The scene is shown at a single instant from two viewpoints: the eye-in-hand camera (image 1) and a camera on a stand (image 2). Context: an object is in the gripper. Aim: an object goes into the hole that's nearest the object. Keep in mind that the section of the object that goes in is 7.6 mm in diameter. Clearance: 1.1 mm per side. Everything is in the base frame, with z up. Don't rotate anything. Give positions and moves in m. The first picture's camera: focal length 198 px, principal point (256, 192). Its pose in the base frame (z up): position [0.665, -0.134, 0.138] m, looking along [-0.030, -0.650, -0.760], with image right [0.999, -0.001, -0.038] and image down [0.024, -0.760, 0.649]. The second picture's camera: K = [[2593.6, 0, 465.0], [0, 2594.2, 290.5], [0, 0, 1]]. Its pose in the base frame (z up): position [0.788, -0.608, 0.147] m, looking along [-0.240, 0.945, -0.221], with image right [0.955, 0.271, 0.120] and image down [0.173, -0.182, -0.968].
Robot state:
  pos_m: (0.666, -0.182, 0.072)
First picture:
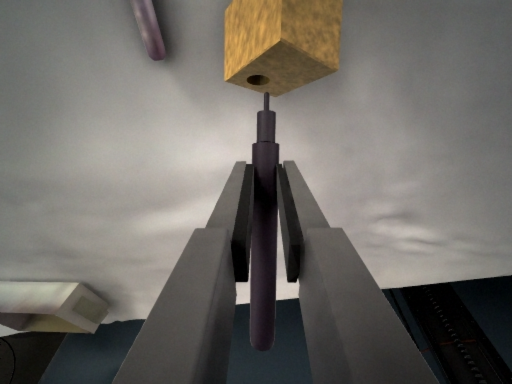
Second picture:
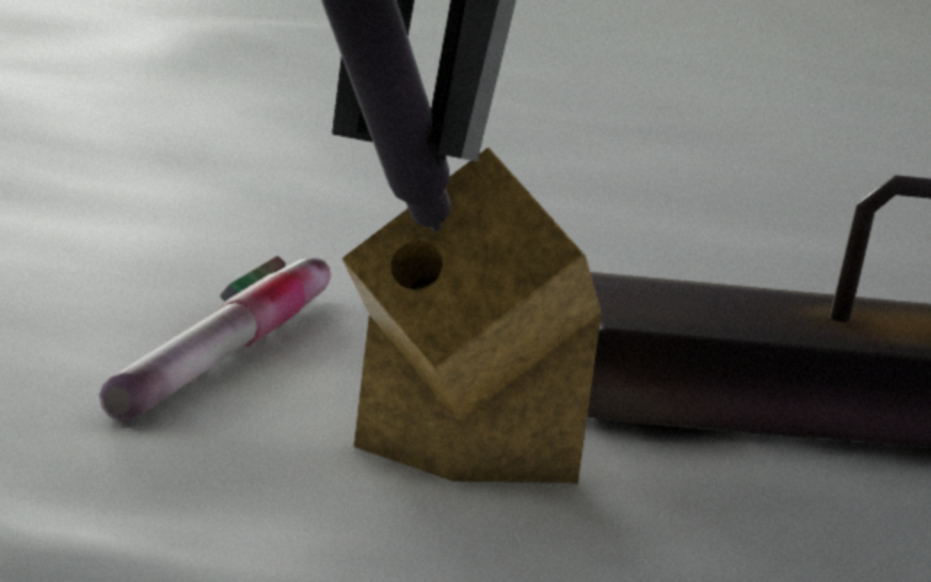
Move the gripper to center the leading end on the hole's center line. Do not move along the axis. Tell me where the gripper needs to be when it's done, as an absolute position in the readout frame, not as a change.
(0.662, -0.185, 0.068)
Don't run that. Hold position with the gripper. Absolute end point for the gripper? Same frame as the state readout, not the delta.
(0.666, -0.182, 0.072)
